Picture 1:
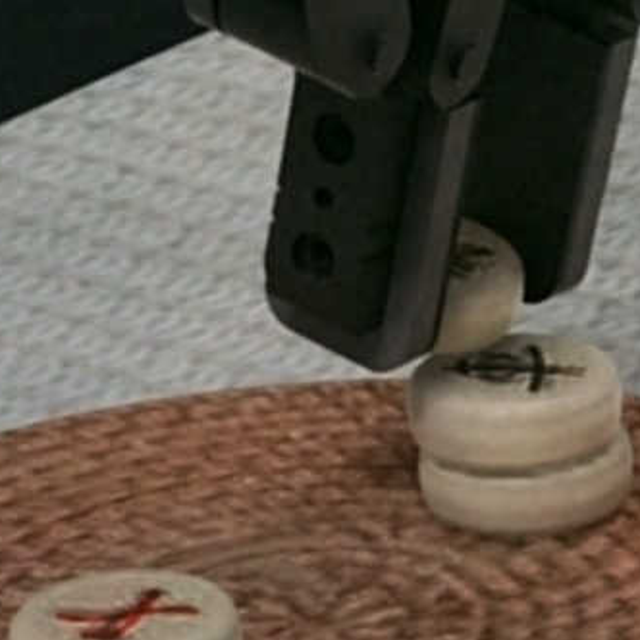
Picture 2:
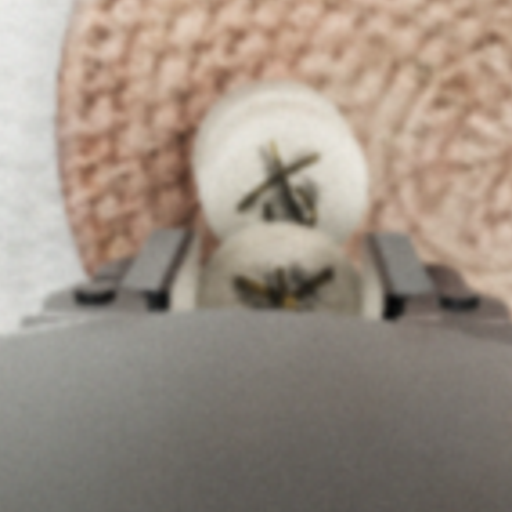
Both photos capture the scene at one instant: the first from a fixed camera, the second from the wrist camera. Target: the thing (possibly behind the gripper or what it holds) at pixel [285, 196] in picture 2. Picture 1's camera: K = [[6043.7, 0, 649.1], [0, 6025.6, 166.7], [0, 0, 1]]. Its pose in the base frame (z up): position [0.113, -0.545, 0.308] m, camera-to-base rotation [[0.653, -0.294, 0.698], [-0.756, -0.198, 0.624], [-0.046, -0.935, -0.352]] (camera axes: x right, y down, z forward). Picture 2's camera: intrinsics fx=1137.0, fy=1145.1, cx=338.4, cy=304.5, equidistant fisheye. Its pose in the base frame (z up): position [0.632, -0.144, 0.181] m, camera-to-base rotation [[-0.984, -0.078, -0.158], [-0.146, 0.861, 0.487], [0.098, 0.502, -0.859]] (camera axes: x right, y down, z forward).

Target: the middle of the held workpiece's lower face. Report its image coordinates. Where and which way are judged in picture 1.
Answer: (411, 310)
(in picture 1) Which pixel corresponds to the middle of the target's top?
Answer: (512, 368)
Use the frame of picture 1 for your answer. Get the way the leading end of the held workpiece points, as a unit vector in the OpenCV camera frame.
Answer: [-0.19, 0.89, 0.42]
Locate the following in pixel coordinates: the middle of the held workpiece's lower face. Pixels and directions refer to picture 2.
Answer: (279, 302)
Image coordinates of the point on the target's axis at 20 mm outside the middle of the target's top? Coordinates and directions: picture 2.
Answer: (293, 258)
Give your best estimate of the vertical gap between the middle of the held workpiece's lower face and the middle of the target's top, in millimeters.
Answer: 4.4 mm
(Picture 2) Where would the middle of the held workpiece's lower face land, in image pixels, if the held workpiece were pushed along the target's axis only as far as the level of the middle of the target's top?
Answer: (278, 288)
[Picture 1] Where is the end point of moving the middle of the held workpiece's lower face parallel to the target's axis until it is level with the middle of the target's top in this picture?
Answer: (413, 342)
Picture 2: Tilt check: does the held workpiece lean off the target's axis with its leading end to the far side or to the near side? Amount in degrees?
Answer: Far side, 13.9 degrees
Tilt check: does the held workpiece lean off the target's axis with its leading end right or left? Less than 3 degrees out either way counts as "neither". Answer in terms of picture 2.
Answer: neither
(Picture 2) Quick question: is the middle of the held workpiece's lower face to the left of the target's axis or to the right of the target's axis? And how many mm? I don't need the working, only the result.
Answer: Left, 2.8 mm
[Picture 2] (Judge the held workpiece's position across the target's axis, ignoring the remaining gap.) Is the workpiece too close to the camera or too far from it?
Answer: Too far
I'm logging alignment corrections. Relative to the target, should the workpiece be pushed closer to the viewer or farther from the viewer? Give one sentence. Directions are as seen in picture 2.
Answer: It should be pushed closer to the viewer.
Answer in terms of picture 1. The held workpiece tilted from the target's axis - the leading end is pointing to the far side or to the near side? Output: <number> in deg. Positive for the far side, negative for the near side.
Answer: 5.4
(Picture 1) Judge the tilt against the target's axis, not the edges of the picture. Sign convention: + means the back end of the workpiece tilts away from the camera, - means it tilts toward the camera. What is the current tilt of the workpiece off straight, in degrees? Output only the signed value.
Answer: -5.4
